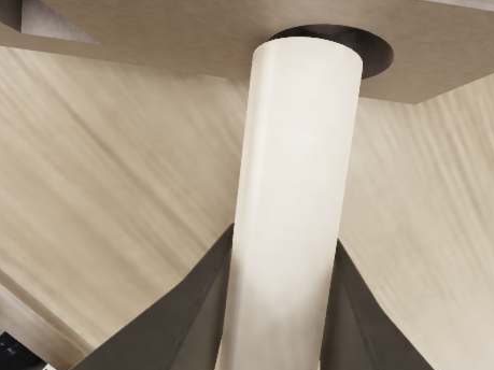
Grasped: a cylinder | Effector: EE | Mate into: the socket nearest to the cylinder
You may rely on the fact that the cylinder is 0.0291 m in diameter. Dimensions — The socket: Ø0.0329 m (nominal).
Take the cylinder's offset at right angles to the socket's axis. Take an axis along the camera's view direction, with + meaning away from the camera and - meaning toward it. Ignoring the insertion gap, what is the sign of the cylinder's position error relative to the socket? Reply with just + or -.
+

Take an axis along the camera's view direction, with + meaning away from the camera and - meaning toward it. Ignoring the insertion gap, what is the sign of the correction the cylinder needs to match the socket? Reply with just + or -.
-

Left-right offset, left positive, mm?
5 mm
